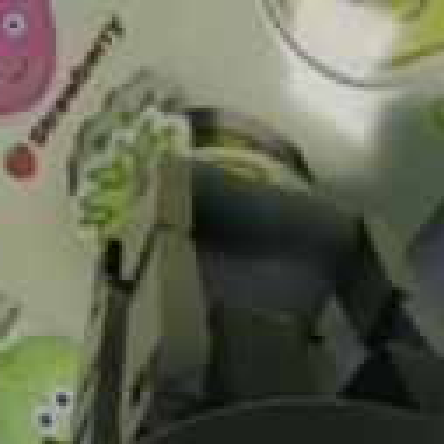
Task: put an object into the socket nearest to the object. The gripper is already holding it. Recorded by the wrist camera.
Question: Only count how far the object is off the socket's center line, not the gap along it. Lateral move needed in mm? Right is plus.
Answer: -5.5 mm
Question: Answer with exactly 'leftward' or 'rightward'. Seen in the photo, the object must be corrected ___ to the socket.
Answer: leftward
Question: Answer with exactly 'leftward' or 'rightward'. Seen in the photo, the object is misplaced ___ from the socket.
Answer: rightward
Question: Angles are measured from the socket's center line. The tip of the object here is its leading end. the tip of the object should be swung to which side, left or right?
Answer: right
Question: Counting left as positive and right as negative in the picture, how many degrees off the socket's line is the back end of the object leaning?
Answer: -3°
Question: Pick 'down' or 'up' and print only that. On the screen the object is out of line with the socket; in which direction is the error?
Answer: down
